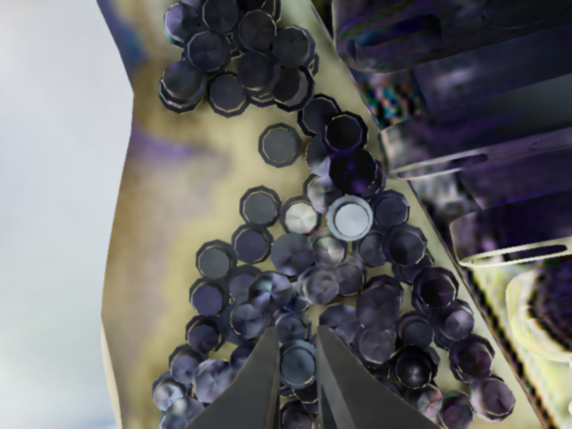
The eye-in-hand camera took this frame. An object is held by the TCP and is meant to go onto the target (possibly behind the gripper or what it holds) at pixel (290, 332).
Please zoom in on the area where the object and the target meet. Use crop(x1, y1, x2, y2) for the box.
crop(230, 290, 350, 410)
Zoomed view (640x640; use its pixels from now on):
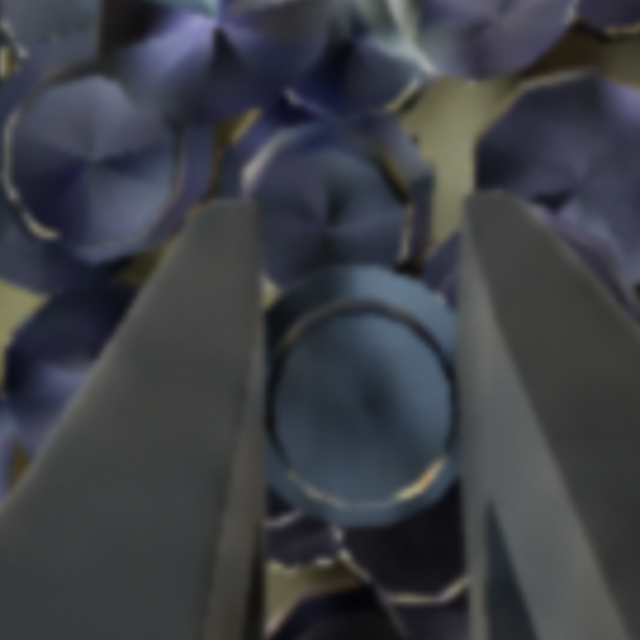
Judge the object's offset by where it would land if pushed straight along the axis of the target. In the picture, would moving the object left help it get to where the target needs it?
Yes
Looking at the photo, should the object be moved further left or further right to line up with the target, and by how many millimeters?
Further left, 2 mm
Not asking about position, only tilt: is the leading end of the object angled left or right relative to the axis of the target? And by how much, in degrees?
1.7 deg left
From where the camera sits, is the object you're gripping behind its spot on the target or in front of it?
Behind
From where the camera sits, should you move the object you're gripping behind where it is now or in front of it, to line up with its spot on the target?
In front
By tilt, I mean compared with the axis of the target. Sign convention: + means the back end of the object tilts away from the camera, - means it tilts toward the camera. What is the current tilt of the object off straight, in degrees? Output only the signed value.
-17.8
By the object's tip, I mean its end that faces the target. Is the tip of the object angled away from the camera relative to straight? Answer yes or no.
yes
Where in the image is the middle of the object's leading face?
(358, 391)
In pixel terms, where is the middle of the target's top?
(325, 228)
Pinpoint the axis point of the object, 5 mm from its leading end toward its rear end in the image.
(362, 408)
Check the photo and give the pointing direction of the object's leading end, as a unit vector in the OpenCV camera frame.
[-0.01, 0.18, 0.98]
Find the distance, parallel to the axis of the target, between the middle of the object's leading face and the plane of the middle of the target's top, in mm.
8 mm
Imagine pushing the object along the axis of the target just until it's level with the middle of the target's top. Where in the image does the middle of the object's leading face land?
(356, 324)
